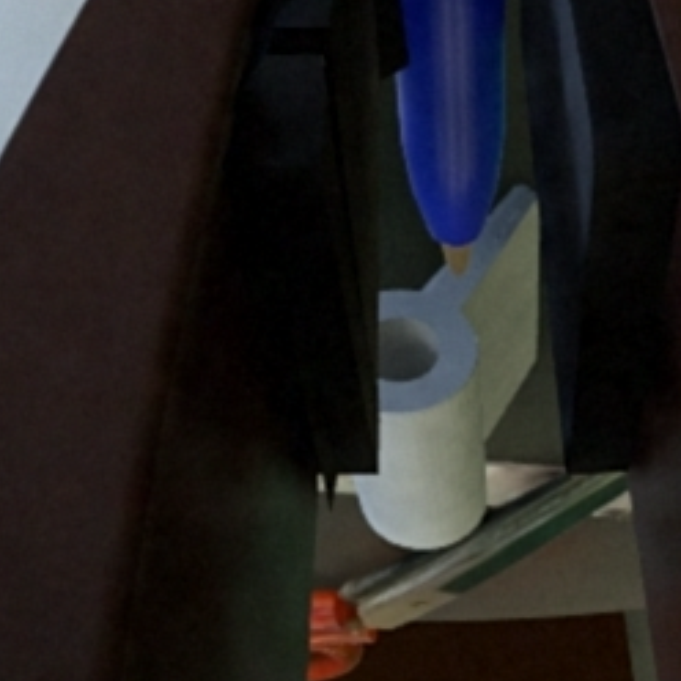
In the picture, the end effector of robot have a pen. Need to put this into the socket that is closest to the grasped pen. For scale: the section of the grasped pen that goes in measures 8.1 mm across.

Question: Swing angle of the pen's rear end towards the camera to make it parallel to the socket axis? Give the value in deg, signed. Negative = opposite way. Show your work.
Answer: Leading end at (458, 278)
30 mm back along its center line: (448, 39)
If it were straight, that would be at (443, 39)
The difference has a component of 0.7 px nearer to the camera
At about 8.68 px/mm, that's 0.7 / 8.68 = 0.1 mm
Its rear end leans asin(0.1 / 30) = 0° that way
So: 0
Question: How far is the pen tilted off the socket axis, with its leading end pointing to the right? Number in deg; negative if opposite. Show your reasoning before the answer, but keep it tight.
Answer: Leading end at (458, 278)
30 mm back along its center line: (448, 39)
If it were straight, that would be at (443, 39)
The difference has a component of 5.3 px to the right
At about 13.53 px/mm, that's 5.3 / 13.53 = 0.4 mm
Its rear end leans asin(0.4 / 30) = 1° that way, so its leading end points to the left
So: -1
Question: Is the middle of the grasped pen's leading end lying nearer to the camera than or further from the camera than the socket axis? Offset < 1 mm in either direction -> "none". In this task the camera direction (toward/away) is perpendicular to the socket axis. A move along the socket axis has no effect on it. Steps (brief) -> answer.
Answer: Leading end at (458, 278), socket at (399, 349)
Gap along the axis ≈ 20.2 mm
Pushed straight in, it lands at (466, 385)
Its miss has a component of 41.7 px nearer to the camera
Scale that way ≈ 7.51 px/mm
Offset = 41.7 / 7.51 = 5.6 mm
So: Nearer
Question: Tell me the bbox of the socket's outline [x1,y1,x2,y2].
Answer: [358, 317, 440, 382]
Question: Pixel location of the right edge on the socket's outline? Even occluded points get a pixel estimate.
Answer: (440, 345)
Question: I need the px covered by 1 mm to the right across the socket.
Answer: 9.2
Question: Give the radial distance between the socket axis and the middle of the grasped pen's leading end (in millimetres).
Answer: 8.7
